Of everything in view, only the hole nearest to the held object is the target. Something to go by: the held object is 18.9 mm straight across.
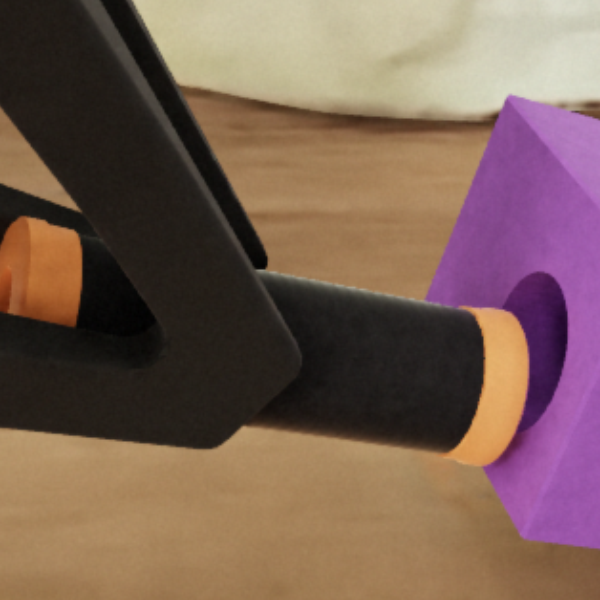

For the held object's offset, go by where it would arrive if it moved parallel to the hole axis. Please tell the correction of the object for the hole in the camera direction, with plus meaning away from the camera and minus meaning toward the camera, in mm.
-3 mm
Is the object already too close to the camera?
No
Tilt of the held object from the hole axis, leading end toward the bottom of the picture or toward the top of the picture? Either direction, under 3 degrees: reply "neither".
neither
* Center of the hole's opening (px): (526, 352)
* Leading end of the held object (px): (493, 388)
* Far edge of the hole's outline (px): (489, 346)
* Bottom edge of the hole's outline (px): (510, 432)
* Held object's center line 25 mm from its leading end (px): (297, 355)
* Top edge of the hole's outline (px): (541, 271)
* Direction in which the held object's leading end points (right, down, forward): [0.84, 0.15, 0.53]
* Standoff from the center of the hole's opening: 2 mm
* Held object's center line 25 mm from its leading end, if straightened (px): (298, 353)
